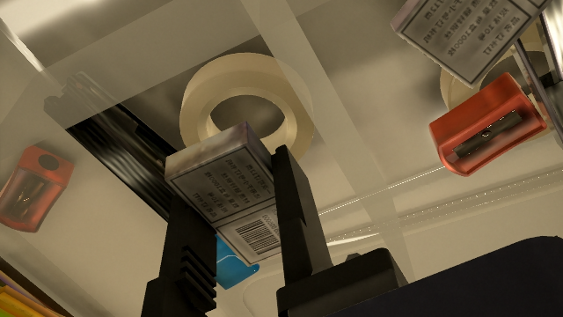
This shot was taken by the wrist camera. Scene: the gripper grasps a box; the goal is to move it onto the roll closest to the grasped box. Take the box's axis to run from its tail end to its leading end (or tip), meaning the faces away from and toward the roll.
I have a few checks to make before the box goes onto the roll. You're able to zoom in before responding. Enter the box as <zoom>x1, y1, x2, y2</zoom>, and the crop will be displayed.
<zoom>0, 7, 310, 317</zoom>
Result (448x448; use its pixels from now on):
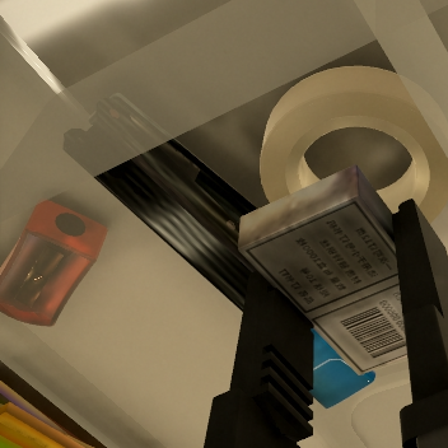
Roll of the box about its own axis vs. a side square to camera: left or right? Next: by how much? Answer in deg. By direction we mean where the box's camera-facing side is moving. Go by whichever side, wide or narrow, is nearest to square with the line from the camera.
Left, 27 deg
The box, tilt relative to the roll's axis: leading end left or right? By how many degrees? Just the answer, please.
Left, 4 deg
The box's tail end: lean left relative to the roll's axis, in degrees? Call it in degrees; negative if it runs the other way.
-4
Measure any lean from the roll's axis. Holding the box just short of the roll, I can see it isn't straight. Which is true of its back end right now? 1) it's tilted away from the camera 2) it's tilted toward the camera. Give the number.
1
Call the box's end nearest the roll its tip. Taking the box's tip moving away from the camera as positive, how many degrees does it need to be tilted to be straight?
3°
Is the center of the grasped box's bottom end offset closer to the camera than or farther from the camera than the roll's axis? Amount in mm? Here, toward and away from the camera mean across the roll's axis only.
Farther, 10.2 mm
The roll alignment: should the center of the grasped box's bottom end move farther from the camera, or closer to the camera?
Closer
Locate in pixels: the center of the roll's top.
x=357, y=177
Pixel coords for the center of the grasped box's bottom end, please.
x=356, y=262
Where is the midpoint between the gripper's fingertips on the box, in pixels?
x=347, y=262
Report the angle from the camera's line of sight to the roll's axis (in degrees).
36 deg
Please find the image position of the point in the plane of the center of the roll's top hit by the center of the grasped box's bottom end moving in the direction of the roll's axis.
x=357, y=210
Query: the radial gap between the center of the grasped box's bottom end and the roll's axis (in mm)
10.2 mm
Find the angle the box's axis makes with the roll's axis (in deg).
5 deg
